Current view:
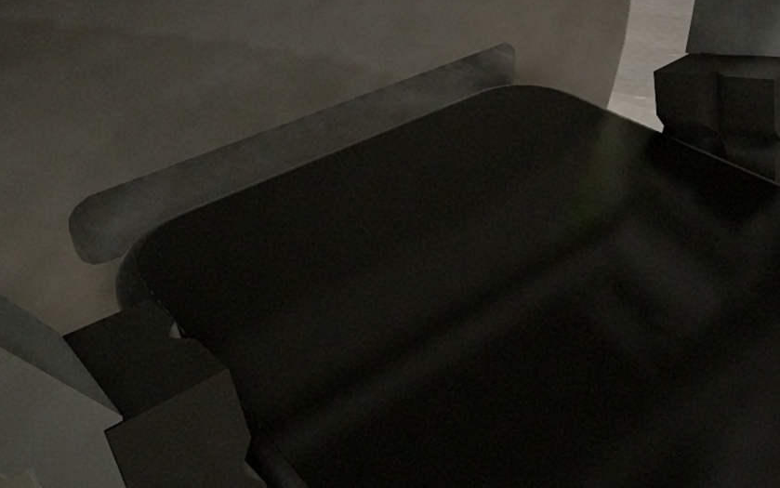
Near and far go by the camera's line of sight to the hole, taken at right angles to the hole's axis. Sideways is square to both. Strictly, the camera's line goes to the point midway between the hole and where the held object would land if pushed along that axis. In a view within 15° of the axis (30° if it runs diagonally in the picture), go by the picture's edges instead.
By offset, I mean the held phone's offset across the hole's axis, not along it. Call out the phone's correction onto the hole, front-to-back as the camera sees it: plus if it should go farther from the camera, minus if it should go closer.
-2.3 mm

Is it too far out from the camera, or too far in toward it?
Too far out from the camera, 2.3 mm.

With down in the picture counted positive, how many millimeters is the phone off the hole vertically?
2.5 mm

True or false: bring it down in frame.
False

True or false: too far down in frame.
True
